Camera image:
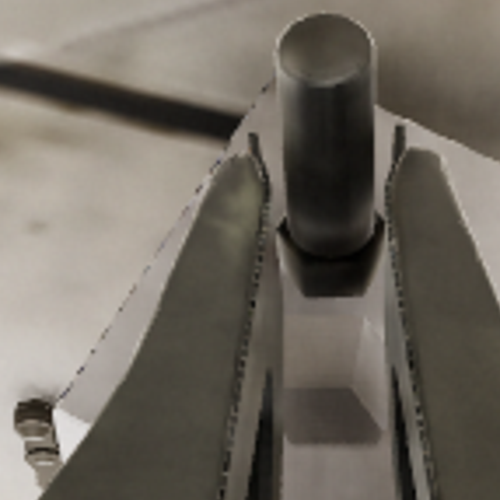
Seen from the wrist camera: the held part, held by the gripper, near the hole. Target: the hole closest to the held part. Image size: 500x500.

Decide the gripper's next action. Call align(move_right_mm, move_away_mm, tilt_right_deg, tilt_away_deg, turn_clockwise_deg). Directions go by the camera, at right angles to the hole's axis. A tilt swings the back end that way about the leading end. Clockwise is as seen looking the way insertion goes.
align(1.4, -5.9, 6, -6, 0)
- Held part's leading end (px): (332, 261)
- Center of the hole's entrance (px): (328, 379)
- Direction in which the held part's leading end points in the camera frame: [0.04, 0.59, 0.81]
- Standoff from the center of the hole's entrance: 14.9 mm
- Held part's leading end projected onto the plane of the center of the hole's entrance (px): (323, 327)
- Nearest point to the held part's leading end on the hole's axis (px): (339, 316)
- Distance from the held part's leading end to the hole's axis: 6.1 mm
